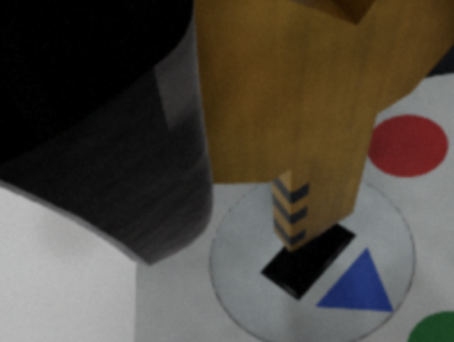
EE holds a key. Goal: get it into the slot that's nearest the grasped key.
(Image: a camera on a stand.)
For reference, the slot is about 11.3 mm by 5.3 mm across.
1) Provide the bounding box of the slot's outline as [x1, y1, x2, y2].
[266, 215, 350, 295]
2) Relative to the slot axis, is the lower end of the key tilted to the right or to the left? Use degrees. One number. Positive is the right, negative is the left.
-3.4
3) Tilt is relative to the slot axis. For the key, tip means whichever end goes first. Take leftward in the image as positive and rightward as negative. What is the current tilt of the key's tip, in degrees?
3.4°
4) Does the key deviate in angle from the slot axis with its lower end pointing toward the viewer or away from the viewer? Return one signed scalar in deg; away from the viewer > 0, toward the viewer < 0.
+4.9
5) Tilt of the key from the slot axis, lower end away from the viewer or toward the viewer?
away
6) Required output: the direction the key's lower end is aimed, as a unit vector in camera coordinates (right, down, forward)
[0.16, 0.32, 0.93]
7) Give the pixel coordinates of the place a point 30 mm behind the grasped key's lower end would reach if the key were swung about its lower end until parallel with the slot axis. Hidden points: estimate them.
(304, 56)
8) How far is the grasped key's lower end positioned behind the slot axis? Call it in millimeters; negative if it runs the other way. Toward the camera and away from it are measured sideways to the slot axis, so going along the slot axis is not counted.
0
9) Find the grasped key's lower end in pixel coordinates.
(312, 230)
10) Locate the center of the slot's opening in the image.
(308, 254)
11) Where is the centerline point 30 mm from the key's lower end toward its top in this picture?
(328, 77)
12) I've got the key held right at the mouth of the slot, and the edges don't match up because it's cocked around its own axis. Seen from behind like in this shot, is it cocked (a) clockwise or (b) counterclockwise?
a
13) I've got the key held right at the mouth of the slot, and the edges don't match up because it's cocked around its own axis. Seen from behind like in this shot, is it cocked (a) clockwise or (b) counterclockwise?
a
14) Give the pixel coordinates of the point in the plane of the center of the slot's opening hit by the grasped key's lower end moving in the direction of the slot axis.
(313, 255)
